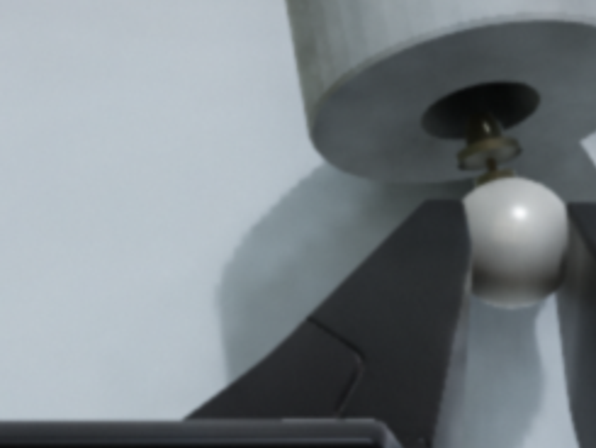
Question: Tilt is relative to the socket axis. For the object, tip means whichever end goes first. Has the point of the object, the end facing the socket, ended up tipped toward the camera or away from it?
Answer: Toward the camera
